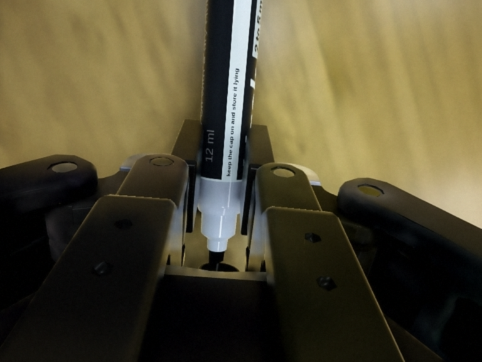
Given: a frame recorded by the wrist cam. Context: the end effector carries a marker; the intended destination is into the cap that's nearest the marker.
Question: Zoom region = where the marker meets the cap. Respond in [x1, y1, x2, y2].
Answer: [130, 170, 250, 290]
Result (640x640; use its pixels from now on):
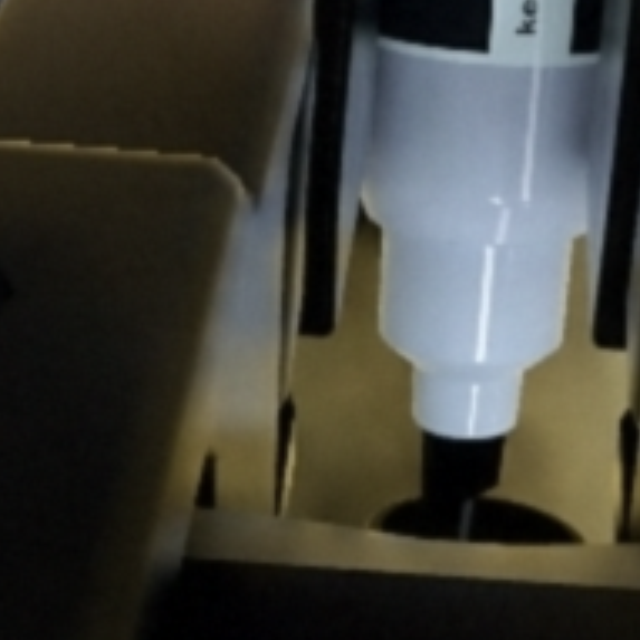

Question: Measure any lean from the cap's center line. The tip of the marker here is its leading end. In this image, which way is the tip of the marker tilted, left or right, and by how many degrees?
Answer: Right, 3.4 degrees

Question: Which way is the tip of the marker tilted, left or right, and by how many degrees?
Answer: Right, 3.4 degrees

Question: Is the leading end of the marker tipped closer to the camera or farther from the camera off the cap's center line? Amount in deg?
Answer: farther, 1.0°

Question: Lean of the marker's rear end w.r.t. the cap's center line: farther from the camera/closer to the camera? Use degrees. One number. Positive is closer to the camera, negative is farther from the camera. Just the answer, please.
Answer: +1.0
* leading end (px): (444, 516)
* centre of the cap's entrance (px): (478, 537)
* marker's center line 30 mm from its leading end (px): (475, 75)
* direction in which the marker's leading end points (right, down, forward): [-0.08, 0.98, 0.17]
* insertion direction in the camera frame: [-0.14, 0.98, 0.15]
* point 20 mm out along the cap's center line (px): (518, 248)
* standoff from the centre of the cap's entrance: 1.0 mm
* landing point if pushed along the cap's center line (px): (442, 530)
